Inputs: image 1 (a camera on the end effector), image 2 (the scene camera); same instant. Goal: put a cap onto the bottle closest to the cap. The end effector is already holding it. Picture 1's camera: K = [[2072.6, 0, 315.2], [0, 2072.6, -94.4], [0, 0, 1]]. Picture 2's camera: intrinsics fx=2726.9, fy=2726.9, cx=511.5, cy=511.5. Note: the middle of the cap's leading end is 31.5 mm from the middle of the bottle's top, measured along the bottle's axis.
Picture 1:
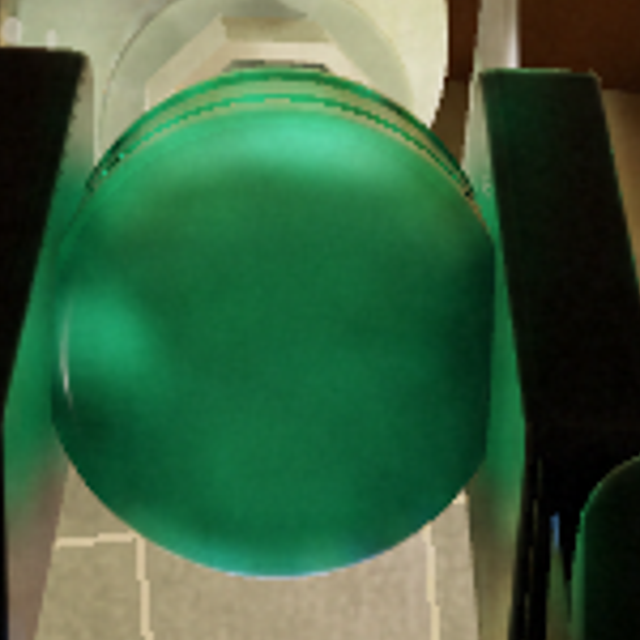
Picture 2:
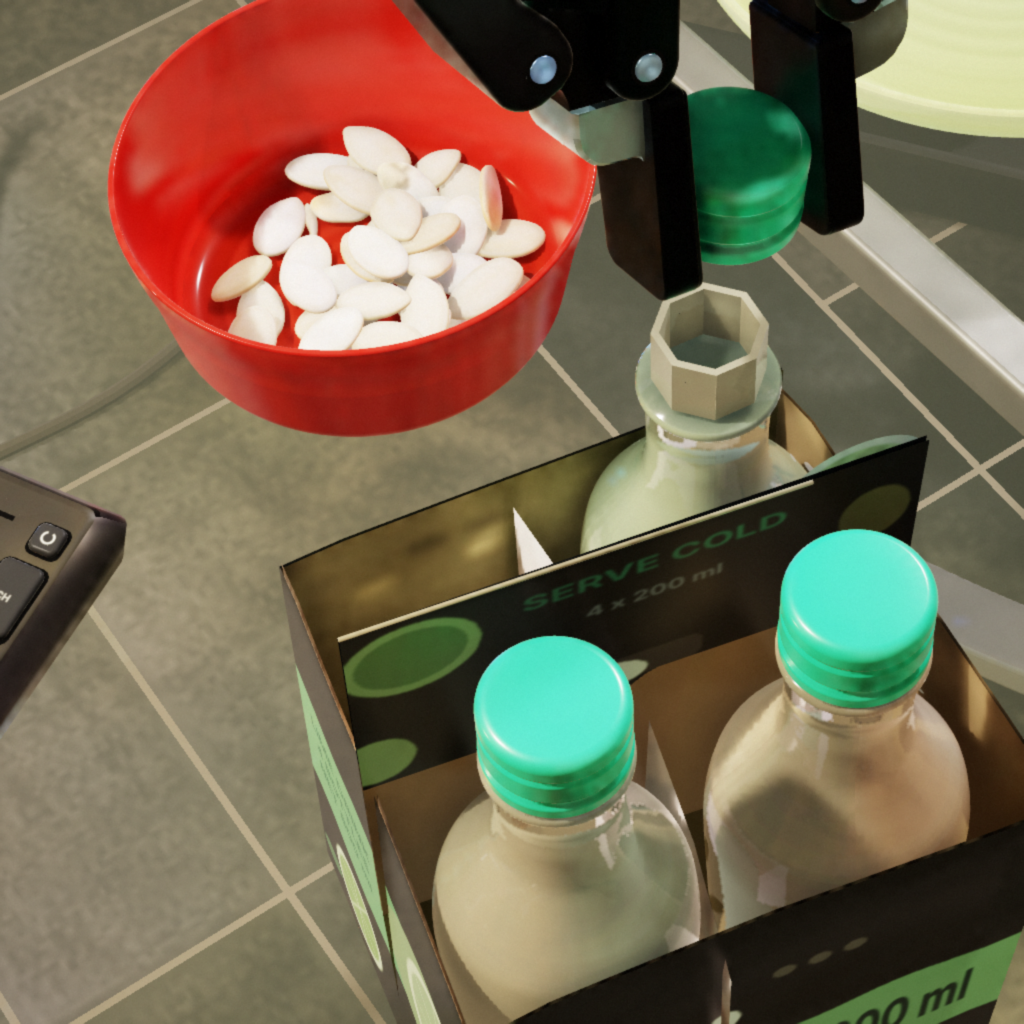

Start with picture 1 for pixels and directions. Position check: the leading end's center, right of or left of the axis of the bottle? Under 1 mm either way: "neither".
left
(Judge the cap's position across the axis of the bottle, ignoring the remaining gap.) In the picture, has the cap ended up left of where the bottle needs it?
Yes
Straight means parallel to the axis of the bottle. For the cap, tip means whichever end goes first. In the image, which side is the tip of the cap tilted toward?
Right
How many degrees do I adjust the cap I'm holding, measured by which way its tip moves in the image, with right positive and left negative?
-5°
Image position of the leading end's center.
[278, 274]
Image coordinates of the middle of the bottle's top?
[273, 169]
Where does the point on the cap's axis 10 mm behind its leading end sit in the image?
[277, 319]
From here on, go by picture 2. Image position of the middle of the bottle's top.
[709, 328]
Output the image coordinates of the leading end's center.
[724, 208]
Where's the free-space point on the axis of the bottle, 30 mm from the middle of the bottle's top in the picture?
[712, 217]
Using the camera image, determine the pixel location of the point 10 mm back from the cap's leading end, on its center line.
[729, 166]
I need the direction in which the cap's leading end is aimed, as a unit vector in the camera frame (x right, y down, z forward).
[-0.03, 0.58, 0.81]
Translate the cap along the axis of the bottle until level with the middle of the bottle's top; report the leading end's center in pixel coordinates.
[720, 324]
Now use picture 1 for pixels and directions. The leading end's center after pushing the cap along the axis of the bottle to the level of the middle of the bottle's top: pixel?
[245, 165]
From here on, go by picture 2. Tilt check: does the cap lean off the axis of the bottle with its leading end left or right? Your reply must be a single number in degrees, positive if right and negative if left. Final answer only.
-4
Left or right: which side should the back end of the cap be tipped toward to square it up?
Left
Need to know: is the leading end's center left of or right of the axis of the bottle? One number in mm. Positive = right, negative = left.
2.0
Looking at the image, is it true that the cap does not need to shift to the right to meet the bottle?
Yes
